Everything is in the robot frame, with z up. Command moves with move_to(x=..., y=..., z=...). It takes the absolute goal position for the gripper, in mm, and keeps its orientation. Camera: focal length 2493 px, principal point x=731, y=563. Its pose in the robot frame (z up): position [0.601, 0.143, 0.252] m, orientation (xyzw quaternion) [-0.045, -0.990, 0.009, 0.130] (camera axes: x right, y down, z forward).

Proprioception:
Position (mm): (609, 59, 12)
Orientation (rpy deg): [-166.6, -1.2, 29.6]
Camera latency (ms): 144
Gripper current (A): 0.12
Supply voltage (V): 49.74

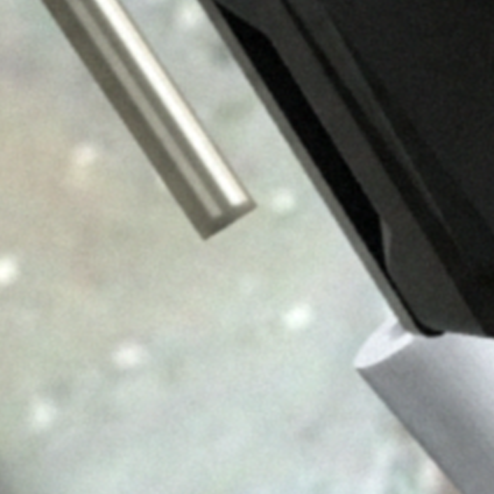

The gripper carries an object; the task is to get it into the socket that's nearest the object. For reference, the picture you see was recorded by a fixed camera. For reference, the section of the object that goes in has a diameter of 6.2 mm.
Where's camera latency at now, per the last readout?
144 ms
